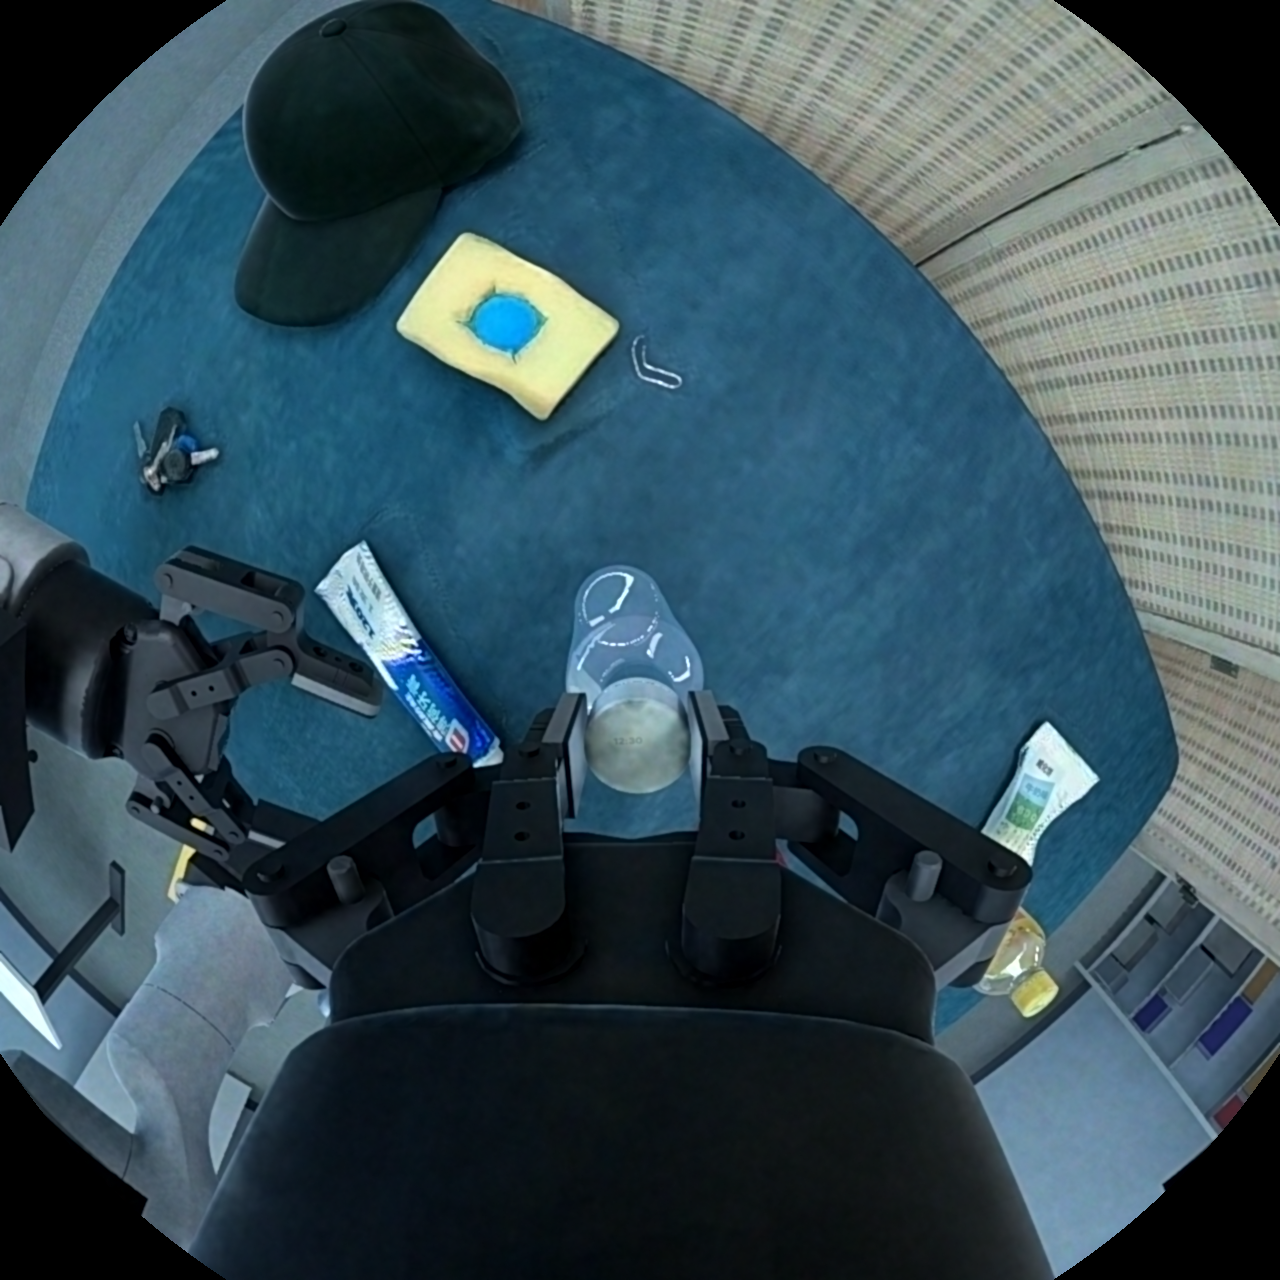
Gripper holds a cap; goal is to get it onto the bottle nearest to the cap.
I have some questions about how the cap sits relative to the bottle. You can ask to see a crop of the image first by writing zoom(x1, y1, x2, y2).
zoom(560, 650, 720, 810)
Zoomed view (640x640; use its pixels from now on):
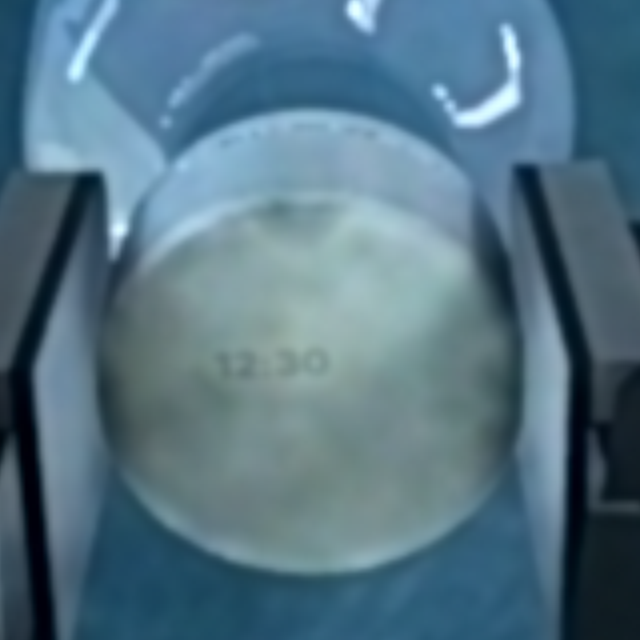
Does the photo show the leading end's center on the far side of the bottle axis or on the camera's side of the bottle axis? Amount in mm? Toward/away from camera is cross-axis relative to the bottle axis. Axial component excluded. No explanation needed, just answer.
3 mm to the camera's side
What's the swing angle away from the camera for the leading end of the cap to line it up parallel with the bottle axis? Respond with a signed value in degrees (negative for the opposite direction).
+0.1
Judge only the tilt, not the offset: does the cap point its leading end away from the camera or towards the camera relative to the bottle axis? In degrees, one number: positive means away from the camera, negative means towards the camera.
-0.1
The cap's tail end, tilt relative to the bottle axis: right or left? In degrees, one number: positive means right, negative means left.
-5.0
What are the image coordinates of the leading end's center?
x=312, y=294
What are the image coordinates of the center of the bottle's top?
x=323, y=240
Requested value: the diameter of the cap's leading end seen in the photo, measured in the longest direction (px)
397
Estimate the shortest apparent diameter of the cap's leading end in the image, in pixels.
354
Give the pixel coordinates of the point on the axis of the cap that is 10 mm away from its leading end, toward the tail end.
x=310, y=352
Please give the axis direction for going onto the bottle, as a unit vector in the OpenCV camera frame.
[-0.07, -0.27, 0.96]
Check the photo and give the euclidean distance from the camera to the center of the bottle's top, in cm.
18.2 cm
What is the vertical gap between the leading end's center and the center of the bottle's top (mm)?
16
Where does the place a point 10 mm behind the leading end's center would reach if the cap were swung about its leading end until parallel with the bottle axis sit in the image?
x=322, y=350
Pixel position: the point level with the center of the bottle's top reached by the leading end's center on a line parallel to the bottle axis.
x=299, y=216
